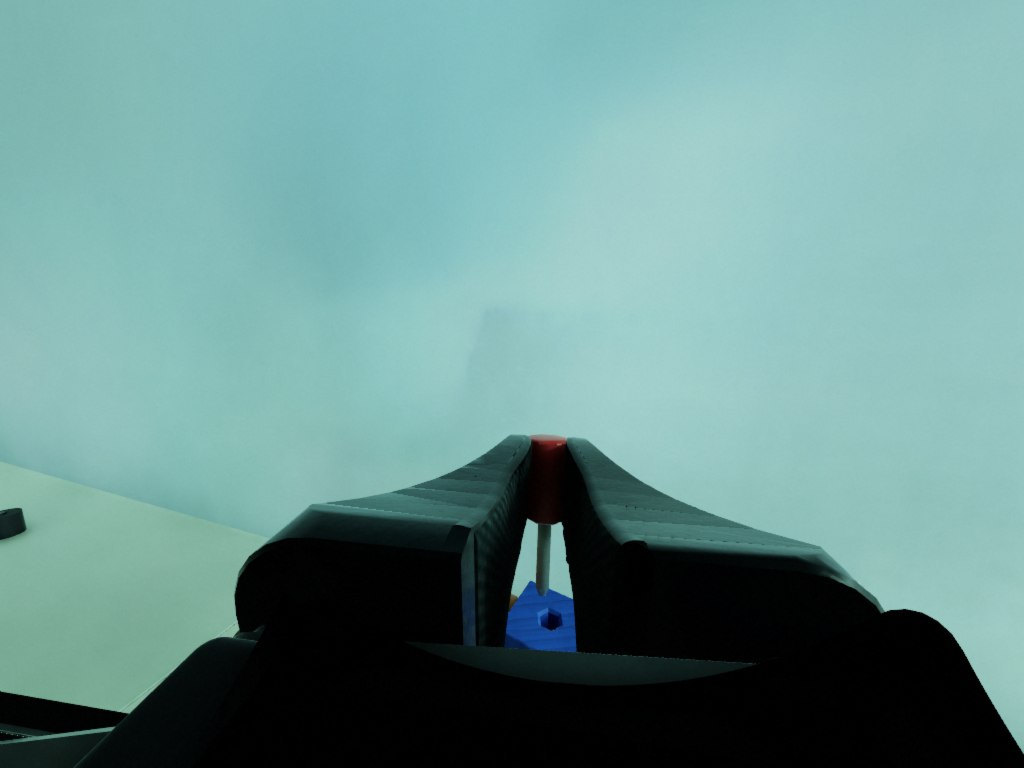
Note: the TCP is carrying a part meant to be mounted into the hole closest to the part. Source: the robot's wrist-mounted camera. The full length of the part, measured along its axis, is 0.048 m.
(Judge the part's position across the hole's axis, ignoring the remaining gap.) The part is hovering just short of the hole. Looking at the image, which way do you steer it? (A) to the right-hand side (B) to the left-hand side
A
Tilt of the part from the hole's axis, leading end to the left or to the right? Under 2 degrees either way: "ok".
ok
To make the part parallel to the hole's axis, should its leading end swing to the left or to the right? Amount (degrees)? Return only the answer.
Left, 0.6 degrees
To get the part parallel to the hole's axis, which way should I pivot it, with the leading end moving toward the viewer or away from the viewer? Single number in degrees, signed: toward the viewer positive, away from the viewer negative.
-8.5
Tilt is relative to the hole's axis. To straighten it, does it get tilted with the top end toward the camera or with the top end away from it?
Top toward
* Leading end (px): [541, 594]
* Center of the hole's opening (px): [550, 618]
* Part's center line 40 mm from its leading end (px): [546, 463]
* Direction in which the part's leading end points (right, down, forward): [-0.04, 1.00, 0.01]
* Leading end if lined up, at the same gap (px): [551, 600]
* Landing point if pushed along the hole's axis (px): [541, 613]
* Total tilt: 8.6 degrees
